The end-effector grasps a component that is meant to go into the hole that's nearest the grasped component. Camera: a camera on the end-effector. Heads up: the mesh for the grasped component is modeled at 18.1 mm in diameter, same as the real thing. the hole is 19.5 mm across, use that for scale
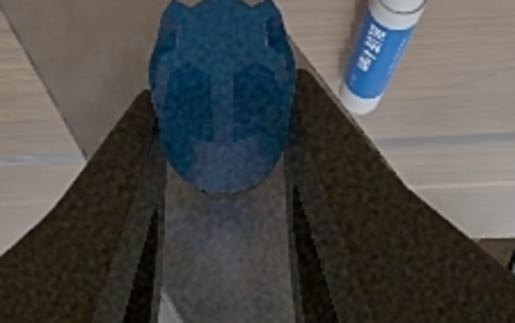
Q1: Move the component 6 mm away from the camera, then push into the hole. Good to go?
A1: Not yet. Tilt the component's tail end 4 degrees towards the camera, pivoting on its leading end. Then make that move, and slide it straight in.
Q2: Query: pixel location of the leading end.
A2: x=223, y=129
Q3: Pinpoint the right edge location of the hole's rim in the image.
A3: x=281, y=136
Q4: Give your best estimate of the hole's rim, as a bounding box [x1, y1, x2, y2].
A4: [167, 81, 281, 196]
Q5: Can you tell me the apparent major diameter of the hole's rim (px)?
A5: 116 px
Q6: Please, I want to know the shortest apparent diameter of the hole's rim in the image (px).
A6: 114 px
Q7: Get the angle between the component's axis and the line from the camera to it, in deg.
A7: 21 degrees
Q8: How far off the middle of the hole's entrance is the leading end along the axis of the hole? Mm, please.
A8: 24 mm
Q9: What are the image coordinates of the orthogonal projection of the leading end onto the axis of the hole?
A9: x=224, y=86
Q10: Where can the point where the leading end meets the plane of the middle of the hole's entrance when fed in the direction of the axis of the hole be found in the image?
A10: x=223, y=174
